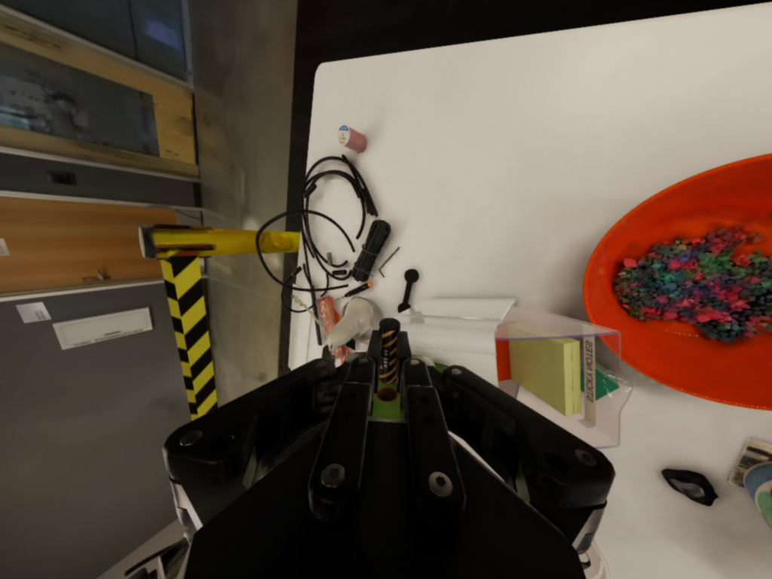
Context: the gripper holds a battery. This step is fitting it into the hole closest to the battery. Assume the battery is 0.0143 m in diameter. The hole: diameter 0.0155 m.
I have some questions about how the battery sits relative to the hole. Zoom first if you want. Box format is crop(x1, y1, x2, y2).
crop(330, 310, 460, 440)
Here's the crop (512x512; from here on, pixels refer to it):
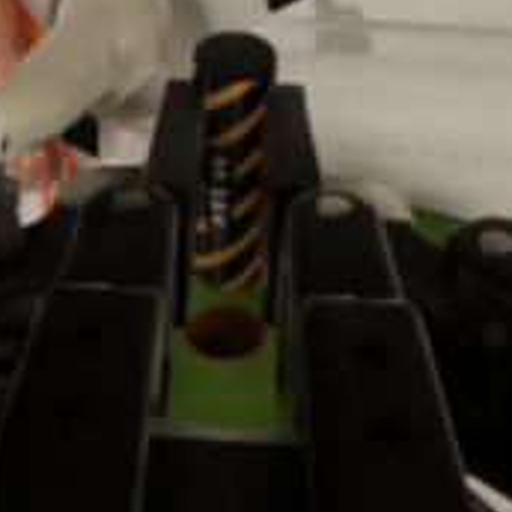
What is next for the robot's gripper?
Swing the battery's tail end 13° away from the viewer, pivoting on its leading end. Shift the battery 4.1 mm away from the viewer. Then guide it straight in.
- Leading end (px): (227, 266)
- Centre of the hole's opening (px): (224, 331)
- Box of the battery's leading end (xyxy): [192, 240, 262, 295]
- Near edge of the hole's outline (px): (223, 359)
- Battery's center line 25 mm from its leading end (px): (231, 167)
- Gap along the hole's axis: 17.9 mm
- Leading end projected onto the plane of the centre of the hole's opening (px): (225, 346)
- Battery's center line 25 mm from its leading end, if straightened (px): (231, 149)
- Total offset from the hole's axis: 4.1 mm
